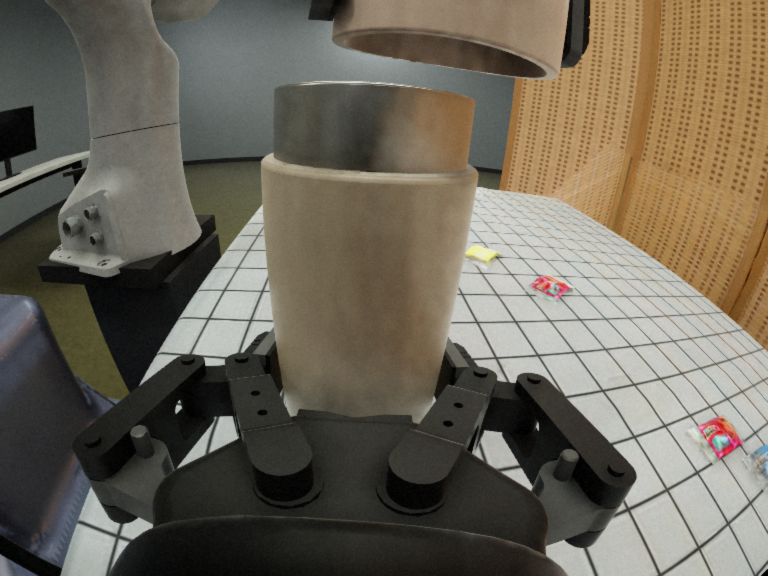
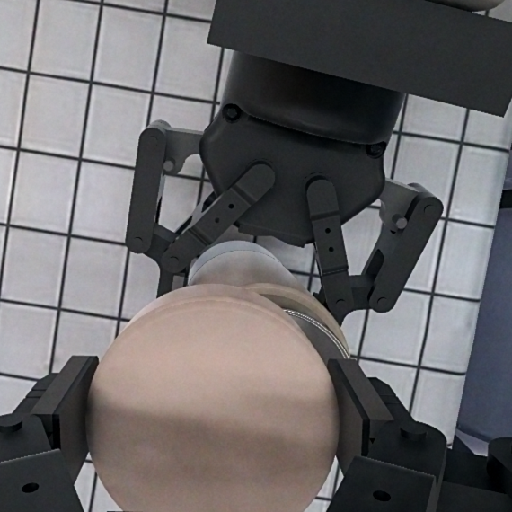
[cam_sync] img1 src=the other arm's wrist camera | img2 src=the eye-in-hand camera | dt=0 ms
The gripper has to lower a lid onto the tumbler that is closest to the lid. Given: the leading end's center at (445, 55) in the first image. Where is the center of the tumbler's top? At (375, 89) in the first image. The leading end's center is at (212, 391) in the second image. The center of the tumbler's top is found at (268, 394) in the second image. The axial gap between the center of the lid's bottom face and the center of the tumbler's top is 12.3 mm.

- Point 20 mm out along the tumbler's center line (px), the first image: (380, 24)
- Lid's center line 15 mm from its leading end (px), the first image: (451, 8)
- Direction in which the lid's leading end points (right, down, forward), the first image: [-0.11, 0.84, 0.52]
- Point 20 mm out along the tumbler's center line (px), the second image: (277, 422)
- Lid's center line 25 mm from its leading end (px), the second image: (211, 424)
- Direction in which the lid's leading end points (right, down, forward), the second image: [0.03, -0.02, 1.00]
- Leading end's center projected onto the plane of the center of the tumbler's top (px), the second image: (211, 376)
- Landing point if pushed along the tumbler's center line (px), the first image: (441, 95)
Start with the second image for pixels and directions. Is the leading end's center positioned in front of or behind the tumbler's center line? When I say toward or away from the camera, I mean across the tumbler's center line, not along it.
In front
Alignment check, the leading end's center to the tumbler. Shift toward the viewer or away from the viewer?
Away
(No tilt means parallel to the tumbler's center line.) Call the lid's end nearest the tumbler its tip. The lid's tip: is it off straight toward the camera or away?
Away, by 3°.
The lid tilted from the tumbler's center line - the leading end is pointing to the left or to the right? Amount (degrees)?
Right, 1 degree
